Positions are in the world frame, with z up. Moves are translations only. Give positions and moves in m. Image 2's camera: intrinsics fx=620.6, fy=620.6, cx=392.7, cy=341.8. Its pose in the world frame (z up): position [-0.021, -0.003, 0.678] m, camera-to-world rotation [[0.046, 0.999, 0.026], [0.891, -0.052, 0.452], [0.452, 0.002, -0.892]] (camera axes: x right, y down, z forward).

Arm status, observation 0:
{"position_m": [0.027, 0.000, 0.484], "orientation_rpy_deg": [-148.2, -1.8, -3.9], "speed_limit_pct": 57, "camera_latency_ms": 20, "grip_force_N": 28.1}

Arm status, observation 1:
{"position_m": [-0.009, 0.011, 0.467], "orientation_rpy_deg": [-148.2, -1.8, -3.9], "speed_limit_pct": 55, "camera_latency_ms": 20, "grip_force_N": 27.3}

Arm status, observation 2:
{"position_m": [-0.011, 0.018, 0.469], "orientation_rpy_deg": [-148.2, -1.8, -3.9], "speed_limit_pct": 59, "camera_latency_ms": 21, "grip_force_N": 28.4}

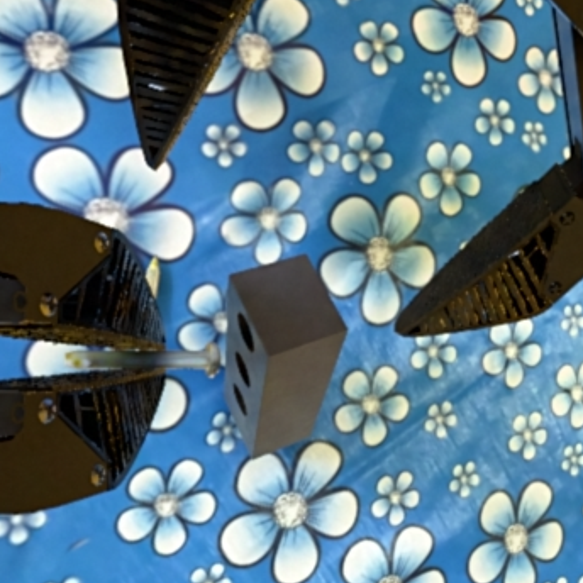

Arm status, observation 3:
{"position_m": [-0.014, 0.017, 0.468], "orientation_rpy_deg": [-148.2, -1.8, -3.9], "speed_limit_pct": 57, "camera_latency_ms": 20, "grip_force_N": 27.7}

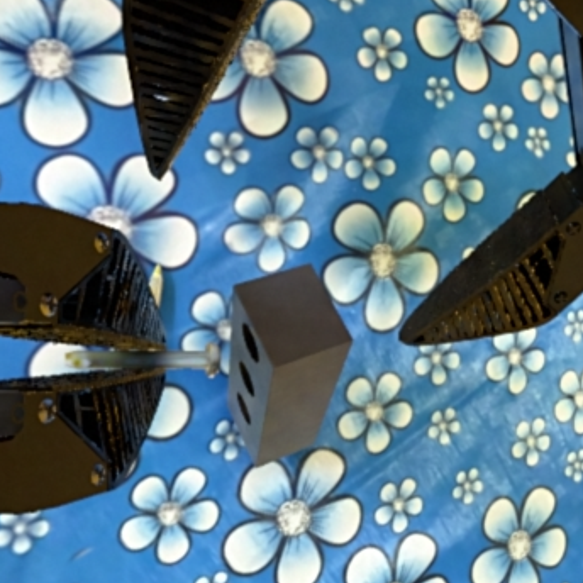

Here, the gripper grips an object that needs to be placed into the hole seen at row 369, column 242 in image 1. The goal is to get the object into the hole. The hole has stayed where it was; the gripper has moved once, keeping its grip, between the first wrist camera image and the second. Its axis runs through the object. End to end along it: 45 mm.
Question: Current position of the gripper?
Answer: [-0.014, 0.017, 0.468]
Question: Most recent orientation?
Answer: [-148.2, -1.8, -3.9]
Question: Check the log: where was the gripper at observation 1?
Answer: [-0.009, 0.011, 0.467]
